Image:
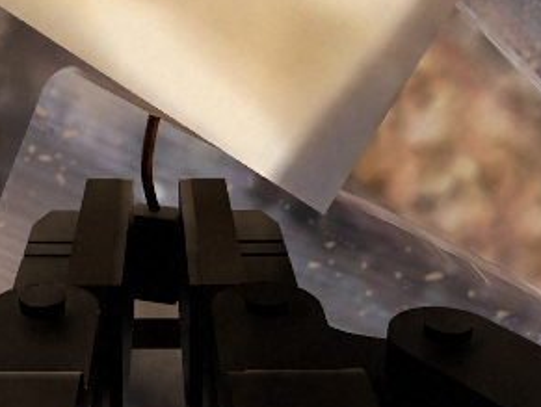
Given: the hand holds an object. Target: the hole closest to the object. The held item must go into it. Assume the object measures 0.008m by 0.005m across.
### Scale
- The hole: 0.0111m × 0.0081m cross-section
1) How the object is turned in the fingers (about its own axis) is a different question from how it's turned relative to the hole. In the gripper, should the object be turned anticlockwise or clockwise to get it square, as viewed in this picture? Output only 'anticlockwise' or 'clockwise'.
anticlockwise
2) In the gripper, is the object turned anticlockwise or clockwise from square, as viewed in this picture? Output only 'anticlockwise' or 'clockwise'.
clockwise
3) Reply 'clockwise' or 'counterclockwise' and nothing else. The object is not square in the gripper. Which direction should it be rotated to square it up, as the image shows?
counterclockwise
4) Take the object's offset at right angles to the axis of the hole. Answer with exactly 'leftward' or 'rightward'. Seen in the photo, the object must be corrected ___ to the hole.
leftward
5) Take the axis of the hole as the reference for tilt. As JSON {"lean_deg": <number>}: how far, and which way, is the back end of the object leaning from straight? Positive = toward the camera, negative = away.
{"lean_deg": -5}
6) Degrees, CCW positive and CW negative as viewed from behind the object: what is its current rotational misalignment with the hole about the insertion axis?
-17°
